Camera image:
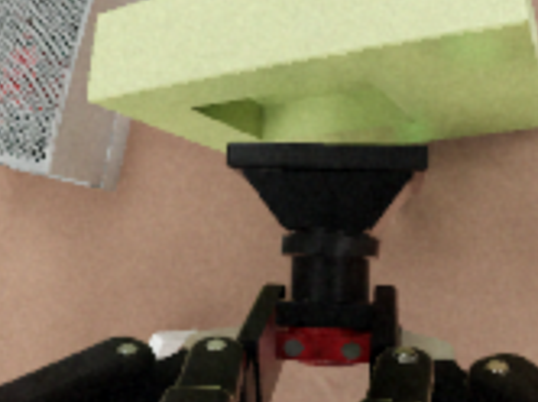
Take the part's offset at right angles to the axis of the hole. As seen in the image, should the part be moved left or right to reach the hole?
Left
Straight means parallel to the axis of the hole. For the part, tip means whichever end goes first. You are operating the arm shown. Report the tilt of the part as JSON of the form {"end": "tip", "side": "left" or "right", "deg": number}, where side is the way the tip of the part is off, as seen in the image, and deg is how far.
{"end": "tip", "side": "right", "deg": 3}
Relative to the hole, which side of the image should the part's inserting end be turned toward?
Left
